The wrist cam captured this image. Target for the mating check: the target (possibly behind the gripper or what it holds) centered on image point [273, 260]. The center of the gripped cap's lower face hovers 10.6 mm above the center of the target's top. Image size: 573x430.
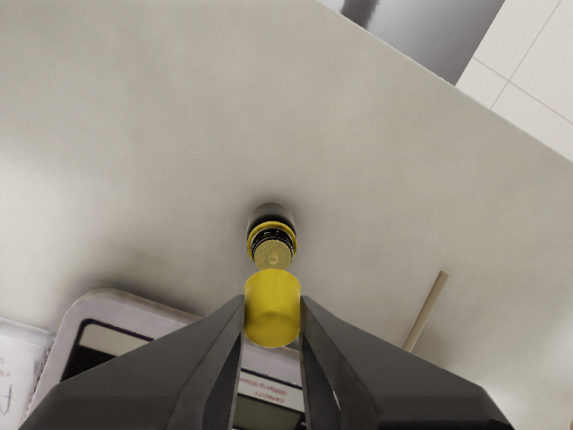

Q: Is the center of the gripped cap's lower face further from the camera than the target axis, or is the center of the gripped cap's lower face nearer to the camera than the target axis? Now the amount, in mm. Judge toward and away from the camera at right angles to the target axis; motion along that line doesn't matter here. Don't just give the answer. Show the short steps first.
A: Leading end at (272, 290), target at (273, 260)
Gap along the axis ≈ 10.6 mm
Pushed straight on, it lands at (272, 277)
Its miss has a component of 16.1 px further from the camera
Scale that way ≈ 2.19 px/mm
Offset = 16.1 / 2.19 = 7.4 mm
So: Further, 7.4 mm
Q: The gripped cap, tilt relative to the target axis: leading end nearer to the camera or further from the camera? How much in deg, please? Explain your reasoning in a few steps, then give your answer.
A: Leading end at (272, 290)
10 mm back along its center line: (272, 310)
If it were straight, that would be at (273, 304)
The difference has a component of 6.0 px further from the camera
At about 2.44 px/mm, that's 6.0 / 2.44 = 2.5 mm
Its rear end leans asin(2.5 / 10) = 14° that way, so its leading end points nearer to the camera
So: Nearer, 14 deg
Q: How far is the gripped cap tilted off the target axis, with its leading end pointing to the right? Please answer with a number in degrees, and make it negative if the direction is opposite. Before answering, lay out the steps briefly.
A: Leading end at (272, 290)
10 mm back along its center line: (272, 310)
If it were straight, that would be at (273, 304)
The difference has a component of 1.2 px to the left
At about 2.8 px/mm, that's 1.2 / 2.8 = 0.4 mm
Its rear end leans asin(0.4 / 10) = 2° that way, so its leading end points to the right
So: 2
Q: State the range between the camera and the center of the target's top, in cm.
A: 13.2 cm
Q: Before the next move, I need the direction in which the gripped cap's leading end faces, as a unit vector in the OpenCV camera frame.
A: [-0.03, -0.51, 0.86]
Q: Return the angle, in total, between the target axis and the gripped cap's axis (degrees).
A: 14 deg
